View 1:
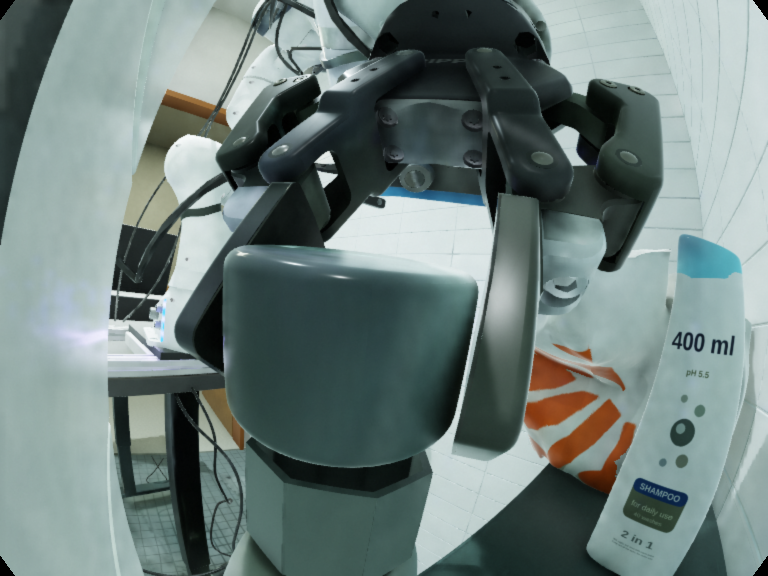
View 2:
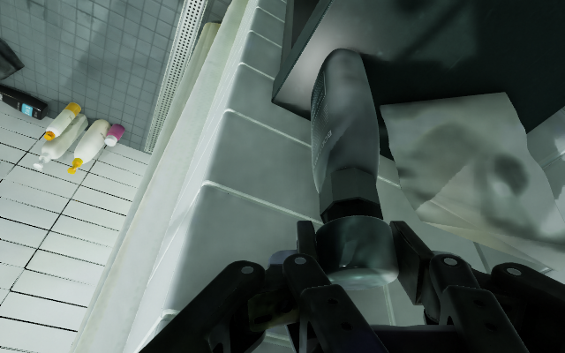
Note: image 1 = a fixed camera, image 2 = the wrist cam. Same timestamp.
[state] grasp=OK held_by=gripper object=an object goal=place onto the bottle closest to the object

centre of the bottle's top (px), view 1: [342, 445]
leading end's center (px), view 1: [342, 400]
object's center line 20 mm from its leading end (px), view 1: [354, 278]
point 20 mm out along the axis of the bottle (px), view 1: [358, 329]
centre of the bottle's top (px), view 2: [352, 217]
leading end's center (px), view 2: [351, 231]
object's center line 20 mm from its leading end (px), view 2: [357, 272]
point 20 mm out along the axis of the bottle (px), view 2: [357, 252]
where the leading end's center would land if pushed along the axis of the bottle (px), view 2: [350, 217]
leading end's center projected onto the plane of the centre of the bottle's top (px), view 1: [336, 444]
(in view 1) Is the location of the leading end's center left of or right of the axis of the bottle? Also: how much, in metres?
left, 0.0010 m
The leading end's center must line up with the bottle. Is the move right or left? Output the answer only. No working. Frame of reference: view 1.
right
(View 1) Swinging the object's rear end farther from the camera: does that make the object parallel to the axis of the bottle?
yes
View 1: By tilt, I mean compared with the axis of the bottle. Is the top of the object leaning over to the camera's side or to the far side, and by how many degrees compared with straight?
To the camera's side, 12 degrees.
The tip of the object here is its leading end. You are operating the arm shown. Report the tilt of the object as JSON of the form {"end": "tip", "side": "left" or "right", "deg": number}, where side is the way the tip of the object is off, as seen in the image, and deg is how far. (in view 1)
{"end": "tip", "side": "right", "deg": 2}
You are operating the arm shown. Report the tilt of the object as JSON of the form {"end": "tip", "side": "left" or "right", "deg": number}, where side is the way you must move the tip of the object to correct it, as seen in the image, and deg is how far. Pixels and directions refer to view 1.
{"end": "tip", "side": "left", "deg": 2}
